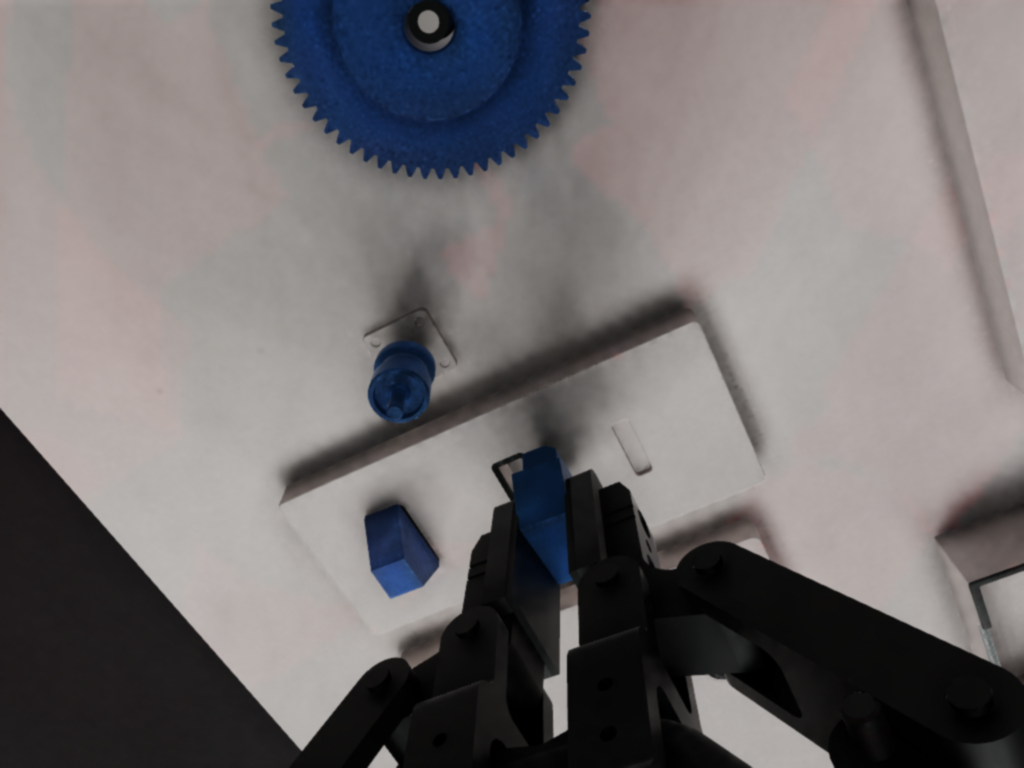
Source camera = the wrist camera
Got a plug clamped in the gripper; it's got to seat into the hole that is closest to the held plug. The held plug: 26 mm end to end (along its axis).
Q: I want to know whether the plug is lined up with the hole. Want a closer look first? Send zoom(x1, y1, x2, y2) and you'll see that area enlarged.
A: zoom(420, 350, 680, 610)
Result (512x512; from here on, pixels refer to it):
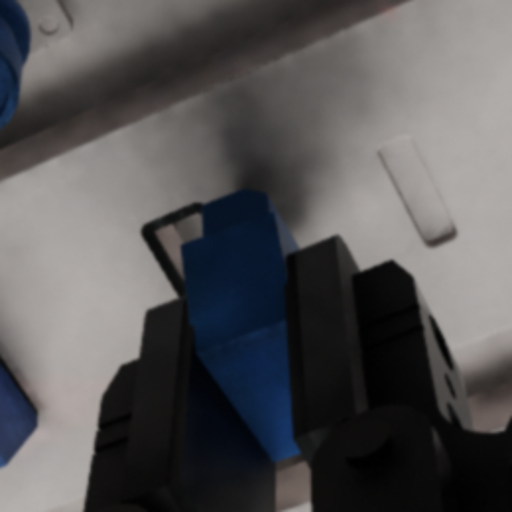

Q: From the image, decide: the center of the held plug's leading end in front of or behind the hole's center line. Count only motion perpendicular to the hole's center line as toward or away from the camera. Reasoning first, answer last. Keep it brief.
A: Leading end at [258, 238], hole at [218, 271]
Gap along the axis ≈ 5.0 mm
Pushed straight in, it lands at [256, 217]
Its miss has a component of 51.2 px toward the viewer
Scale that way ≈ 6.54 px/mm
Offset = 51.2 / 6.54 = 7.8 mm
Answer: In front

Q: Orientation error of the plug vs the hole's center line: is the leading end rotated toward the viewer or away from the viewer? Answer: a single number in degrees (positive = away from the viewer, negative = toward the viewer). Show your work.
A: If it were straight, the plug would be seen about 33° from end-on
It's seen about 42° from end-on
Its rear end leans 42 - 33 = 9° away from the viewer, so its leading end points toward the viewer
Answer: -9

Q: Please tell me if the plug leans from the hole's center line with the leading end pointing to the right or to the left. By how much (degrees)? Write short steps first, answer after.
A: Leading end at [258, 238]
20 mm back along its center line: [275, 354]
If it were straight, that would be at [266, 333]
The difference has a component of 7.2 px to the right
At about 8.69 px/mm, that's 7.2 / 8.69 = 0.8 mm
Its rear end leans asin(0.8 / 20) = 2° that way, so its leading end points to the left
Answer: 2° left
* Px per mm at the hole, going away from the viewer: 6.4
